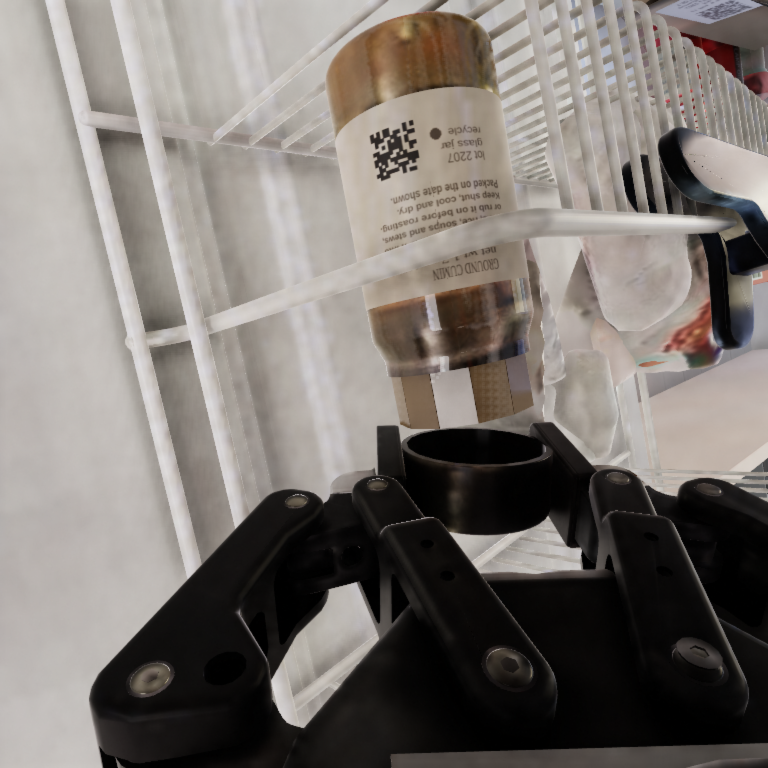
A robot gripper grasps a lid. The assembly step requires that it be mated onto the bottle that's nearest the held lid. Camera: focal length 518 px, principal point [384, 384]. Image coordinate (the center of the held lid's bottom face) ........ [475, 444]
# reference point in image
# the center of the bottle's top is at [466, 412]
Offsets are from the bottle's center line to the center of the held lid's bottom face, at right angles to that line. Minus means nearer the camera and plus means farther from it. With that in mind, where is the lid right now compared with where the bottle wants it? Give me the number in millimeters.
+3 mm
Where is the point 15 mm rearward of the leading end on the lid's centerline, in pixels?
[474, 492]
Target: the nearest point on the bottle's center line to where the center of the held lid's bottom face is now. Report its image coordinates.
[473, 446]
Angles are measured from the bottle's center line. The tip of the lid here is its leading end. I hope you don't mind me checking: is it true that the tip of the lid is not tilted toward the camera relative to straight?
No
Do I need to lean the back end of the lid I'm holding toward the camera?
Yes.
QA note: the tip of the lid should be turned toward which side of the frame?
Left
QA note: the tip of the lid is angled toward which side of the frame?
Right
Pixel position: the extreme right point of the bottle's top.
[534, 400]
